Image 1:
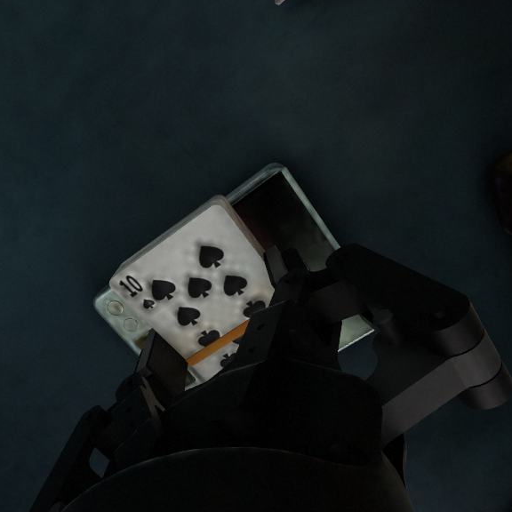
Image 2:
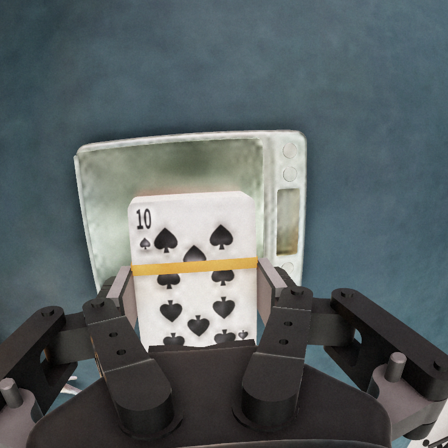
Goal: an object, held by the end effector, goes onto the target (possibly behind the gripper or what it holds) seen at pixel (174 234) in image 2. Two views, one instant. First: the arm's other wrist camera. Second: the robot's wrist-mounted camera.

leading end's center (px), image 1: (224, 296)
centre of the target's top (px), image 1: (258, 302)
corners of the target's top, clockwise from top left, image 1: (127, 283), (284, 167), (387, 320), (236, 409)
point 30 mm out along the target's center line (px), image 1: (261, 329)
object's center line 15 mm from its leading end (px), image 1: (227, 313)
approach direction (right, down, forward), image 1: [0.03, -0.35, 0.94]
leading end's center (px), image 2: (193, 277)
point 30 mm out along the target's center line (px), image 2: (174, 256)
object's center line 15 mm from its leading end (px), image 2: (193, 286)
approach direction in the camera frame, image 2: [-0.06, -0.34, 0.94]
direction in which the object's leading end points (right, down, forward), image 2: [-0.04, -0.16, 0.99]
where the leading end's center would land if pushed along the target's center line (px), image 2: (191, 264)
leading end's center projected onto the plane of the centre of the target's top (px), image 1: (225, 283)

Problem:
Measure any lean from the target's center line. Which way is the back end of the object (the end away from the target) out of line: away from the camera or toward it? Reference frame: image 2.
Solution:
Toward it

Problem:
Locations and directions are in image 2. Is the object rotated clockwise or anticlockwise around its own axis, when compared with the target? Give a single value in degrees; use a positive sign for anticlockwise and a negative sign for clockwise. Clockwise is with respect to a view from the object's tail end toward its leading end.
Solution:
-1

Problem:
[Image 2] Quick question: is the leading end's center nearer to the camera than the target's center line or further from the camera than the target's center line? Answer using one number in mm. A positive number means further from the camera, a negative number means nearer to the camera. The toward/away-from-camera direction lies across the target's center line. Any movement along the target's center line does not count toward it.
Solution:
18.3

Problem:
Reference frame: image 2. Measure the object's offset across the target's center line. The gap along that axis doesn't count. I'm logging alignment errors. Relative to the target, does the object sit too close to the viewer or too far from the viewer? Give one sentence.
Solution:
It sits too far from the viewer.

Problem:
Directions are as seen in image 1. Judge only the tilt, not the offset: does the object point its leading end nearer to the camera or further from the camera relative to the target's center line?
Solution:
nearer

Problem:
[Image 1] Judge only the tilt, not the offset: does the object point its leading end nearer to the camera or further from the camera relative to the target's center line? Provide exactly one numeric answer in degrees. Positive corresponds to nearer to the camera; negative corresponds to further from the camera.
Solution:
9
